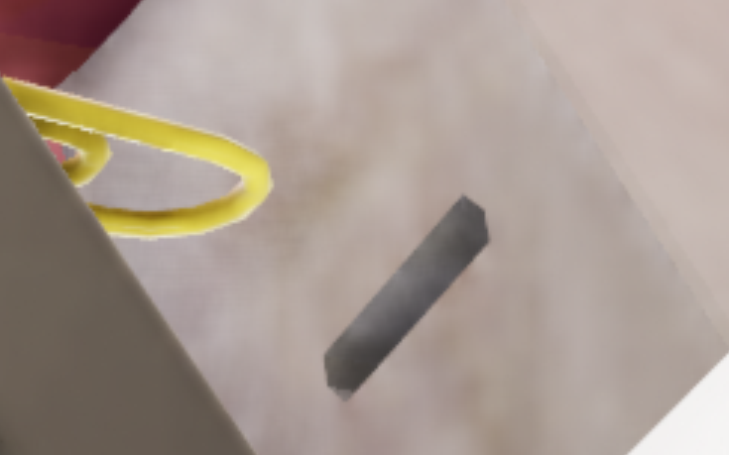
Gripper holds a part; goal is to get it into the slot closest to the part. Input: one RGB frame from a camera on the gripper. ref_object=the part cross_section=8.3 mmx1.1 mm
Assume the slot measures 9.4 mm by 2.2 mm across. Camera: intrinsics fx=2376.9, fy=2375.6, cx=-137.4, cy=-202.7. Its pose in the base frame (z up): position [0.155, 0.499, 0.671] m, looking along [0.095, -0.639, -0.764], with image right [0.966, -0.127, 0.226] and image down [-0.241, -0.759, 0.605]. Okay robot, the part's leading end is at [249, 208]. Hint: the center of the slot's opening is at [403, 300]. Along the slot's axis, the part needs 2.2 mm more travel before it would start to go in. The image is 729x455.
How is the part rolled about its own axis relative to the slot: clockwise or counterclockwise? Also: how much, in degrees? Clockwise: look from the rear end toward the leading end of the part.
Clockwise, 23 degrees
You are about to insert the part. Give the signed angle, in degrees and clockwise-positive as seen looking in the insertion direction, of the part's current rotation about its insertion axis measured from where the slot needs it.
+23°
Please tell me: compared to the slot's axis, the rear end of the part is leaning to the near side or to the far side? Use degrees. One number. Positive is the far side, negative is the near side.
2
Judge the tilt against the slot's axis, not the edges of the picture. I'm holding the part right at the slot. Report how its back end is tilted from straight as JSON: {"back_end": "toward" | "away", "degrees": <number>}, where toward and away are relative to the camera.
{"back_end": "away", "degrees": 2}
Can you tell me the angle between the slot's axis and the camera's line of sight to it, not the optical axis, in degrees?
48 degrees
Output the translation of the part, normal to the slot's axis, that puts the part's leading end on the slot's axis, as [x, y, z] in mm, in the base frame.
[1.6, 2.1, 6.2]
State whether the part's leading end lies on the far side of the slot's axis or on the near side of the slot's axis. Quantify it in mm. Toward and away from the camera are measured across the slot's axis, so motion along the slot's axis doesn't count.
Far side, 6.4 mm
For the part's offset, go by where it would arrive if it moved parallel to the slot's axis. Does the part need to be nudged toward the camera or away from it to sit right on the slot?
Toward it
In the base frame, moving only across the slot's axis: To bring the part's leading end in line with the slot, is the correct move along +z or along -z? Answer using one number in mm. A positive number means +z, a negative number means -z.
6.2
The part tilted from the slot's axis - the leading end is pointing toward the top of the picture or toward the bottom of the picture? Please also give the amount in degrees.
Down, 1 degree
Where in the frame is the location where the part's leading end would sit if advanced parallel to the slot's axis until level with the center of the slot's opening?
[296, 218]
